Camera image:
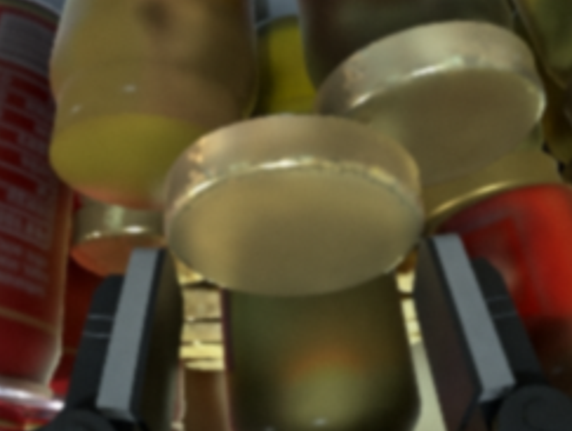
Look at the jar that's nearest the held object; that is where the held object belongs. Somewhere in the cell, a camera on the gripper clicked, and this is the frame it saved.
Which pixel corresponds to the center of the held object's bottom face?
[293, 199]

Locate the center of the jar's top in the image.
[147, 170]

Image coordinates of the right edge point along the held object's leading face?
[416, 198]

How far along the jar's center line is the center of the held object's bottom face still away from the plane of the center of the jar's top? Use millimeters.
10.3 mm

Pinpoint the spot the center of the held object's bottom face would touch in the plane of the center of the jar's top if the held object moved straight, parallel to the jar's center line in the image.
[288, 155]

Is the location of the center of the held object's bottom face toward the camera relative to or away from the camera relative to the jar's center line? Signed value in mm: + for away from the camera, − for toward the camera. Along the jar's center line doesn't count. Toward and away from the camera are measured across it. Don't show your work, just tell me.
-6.0

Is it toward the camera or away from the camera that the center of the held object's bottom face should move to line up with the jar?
Away

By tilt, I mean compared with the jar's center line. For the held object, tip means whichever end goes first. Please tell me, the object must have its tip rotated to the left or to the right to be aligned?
To the left.

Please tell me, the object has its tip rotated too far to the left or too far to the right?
Too far to the right.

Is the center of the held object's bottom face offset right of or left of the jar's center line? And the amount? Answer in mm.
Right, 30.0 mm

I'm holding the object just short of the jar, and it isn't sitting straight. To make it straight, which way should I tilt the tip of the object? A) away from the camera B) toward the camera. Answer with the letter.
B

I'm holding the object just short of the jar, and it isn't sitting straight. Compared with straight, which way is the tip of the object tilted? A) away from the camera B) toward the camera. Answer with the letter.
A
